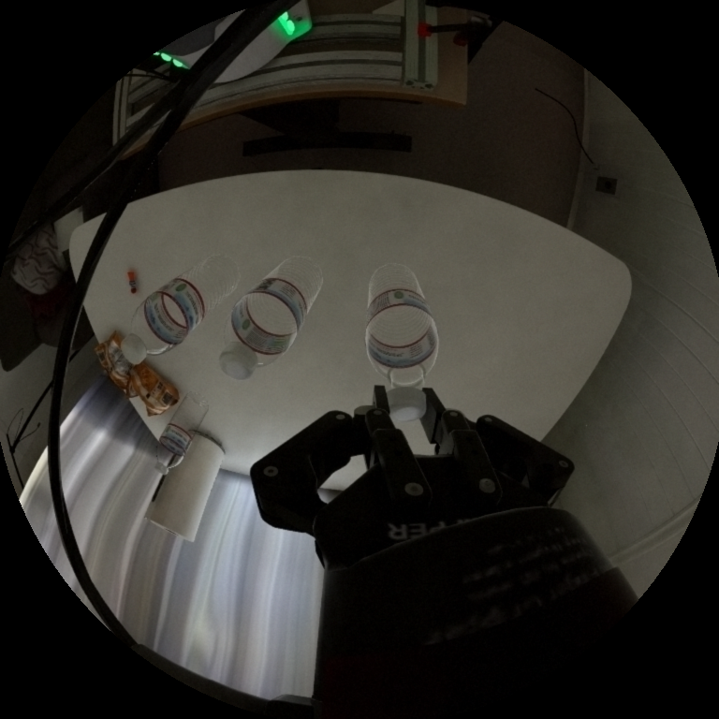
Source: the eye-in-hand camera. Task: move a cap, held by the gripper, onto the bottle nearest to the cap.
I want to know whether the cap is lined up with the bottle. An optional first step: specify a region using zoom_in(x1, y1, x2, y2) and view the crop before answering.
zoom_in(340, 320, 440, 420)
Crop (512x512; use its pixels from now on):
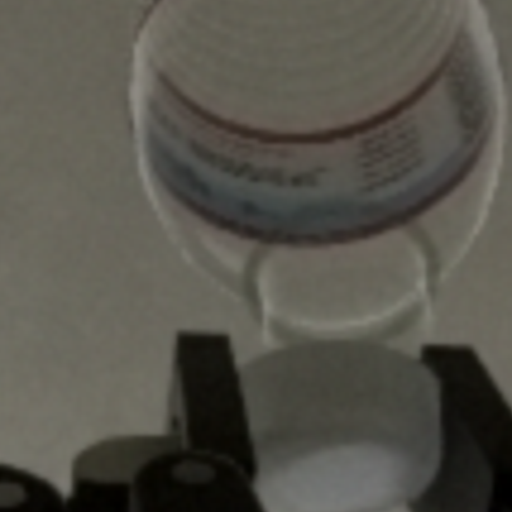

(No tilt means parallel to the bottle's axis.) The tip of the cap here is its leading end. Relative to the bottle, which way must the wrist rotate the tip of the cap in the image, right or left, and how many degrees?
Left, 3 degrees

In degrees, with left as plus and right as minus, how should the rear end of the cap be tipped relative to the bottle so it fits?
-3°

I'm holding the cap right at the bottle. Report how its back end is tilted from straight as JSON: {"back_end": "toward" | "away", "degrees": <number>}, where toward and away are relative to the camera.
{"back_end": "away", "degrees": 13}

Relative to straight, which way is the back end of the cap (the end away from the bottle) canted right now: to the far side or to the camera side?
Far side

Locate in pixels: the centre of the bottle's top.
(349, 331)

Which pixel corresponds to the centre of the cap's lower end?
(328, 397)

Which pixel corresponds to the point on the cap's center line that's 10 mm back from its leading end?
(331, 467)

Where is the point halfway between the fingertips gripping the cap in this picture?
(315, 403)

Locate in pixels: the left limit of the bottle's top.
(265, 342)

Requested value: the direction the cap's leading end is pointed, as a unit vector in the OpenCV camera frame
[0.05, -0.78, 0.62]

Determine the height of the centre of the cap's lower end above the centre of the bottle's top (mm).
11

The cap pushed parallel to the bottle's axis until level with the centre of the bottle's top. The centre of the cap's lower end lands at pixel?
(321, 339)

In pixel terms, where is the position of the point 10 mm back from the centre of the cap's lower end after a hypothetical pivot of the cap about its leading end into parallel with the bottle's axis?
(334, 456)
